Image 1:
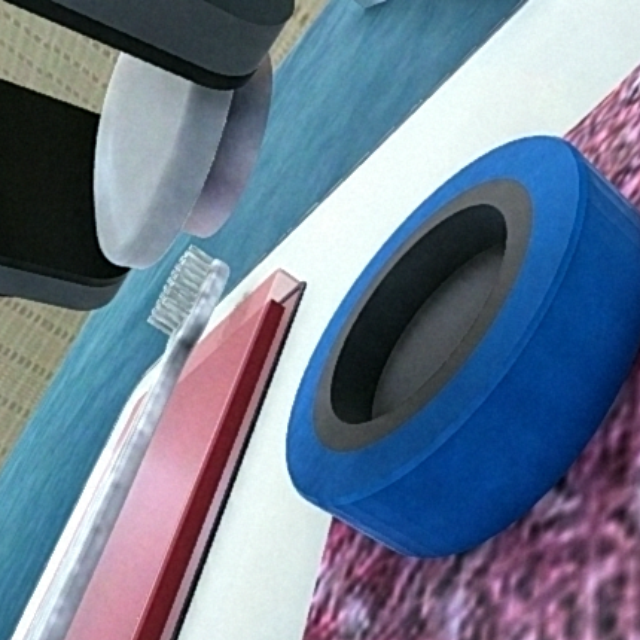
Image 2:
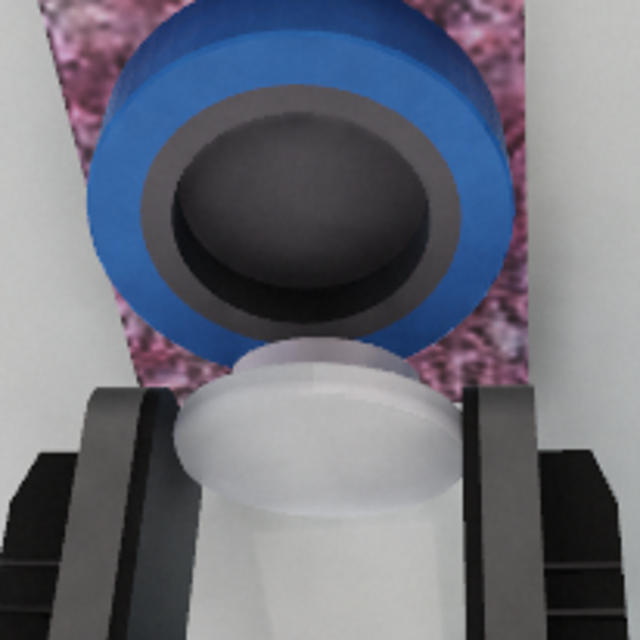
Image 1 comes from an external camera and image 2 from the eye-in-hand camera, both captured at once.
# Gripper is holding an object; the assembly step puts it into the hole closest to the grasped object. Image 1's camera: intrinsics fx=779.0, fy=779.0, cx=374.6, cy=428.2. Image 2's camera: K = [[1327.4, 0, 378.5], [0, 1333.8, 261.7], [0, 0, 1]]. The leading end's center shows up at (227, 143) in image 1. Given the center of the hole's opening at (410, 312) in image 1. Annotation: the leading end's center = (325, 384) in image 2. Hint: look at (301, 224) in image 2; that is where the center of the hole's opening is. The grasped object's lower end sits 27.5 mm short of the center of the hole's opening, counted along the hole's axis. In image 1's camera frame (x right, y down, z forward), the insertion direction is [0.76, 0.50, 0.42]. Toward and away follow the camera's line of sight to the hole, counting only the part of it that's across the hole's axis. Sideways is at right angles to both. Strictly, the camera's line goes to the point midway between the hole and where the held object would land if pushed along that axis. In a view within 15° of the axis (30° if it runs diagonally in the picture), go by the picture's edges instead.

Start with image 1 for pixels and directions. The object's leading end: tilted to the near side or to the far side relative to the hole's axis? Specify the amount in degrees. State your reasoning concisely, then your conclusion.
If it were straight, the object would be seen about 85° from end-on
It's seen about 73° from end-on
Its tail end leans 85 - 73 = 12° to the near side, so its leading end points to the far side
Answer: 12° to the far side
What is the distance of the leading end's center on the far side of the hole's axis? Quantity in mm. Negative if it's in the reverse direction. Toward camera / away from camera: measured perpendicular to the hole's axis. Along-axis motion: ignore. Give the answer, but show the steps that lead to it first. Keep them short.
Image 1: leading end at (227, 143), hole at (410, 312)
Image 2: leading end at (325, 384), hole at (301, 224)
Let g be the gap along the axis, d the offset away from image 1's camera, and s the offset downward in image 1
s ≈ -2.4 mm
In image 1 it looks 24.6 mm out along the axis: 0.93 g + 0.38 d + 0.01 s = 24.6
In image 2 it looks 15.9 mm out along the axis: 0.59 g - 0.53 d + 0.61 s = 15.9
Solving: g = 27.4 mm, d = -2.3 mm
Answer: -2.3
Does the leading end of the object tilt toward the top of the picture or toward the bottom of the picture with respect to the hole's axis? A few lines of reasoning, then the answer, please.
Leading end at (227, 143)
10 mm back along its center line: (127, 102)
If it were straight, that would be at (137, 74)
The difference has a component of 28.9 px toward the bottom of the picture
At about 10.9 px/mm, that's 28.9 / 10.9 = 2.7 mm
Its tail end leans asin(2.7 / 10) = 16° that way, so its leading end points toward the top of the picture
Answer: Up
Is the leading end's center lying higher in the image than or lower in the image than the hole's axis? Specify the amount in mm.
2.4 mm higher
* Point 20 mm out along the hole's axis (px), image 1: (271, 207)
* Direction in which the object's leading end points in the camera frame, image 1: [0.82, 0.18, 0.54]
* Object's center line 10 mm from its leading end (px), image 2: (320, 477)
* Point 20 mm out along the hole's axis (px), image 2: (296, 337)
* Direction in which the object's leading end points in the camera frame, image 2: [0.02, -0.84, 0.54]
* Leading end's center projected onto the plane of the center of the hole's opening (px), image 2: (328, 223)
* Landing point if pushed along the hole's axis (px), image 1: (429, 299)
